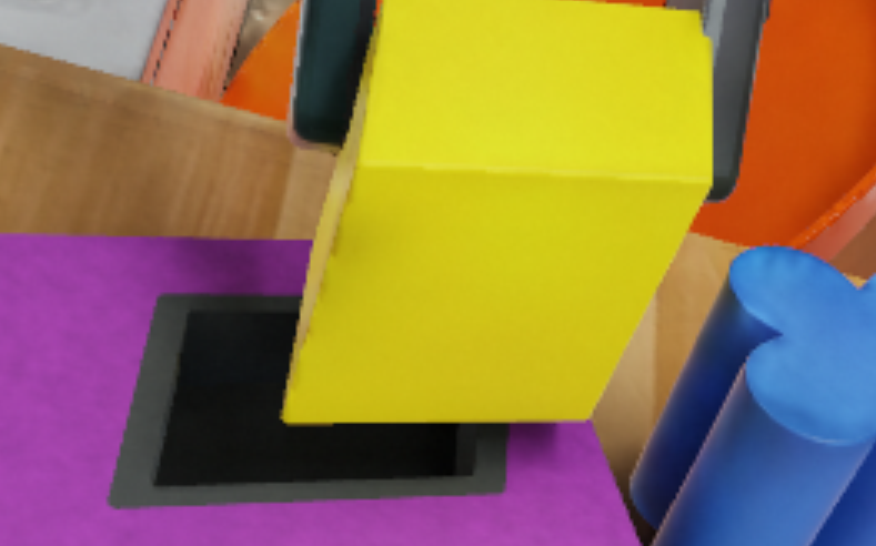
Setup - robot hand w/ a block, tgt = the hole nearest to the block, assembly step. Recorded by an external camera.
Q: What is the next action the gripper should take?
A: Swing the block's tail end 3° to the left and 3° further from the camera, pivoting on its bottom. Move the block 12.2 mm to the left and 7.0 mm nearer to the camera. Then guide it straight in.
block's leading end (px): (449, 336)
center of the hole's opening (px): (329, 392)
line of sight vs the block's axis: 46°
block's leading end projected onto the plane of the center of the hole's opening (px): (433, 384)
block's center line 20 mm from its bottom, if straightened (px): (489, 210)
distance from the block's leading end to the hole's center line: 14.1 mm
